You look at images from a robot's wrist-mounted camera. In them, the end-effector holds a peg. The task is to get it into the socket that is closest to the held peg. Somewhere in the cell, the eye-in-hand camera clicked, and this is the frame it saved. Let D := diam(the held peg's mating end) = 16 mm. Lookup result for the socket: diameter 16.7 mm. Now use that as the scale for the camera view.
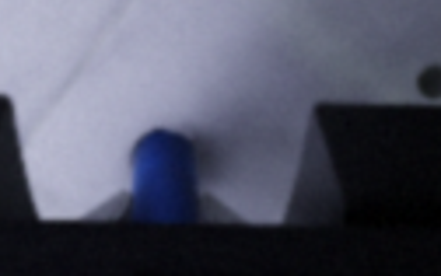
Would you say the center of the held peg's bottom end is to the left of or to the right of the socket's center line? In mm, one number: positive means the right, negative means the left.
0.4

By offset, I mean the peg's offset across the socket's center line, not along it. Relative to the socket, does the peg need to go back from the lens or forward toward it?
Back from the lens, 1.6 mm.

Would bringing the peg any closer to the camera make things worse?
Yes
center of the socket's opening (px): (164, 160)
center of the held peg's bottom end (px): (165, 158)
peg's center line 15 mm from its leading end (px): (164, 197)
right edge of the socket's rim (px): (196, 161)
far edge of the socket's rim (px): (162, 190)
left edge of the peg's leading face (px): (134, 157)
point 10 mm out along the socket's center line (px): (163, 184)
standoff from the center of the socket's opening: 1.8 mm
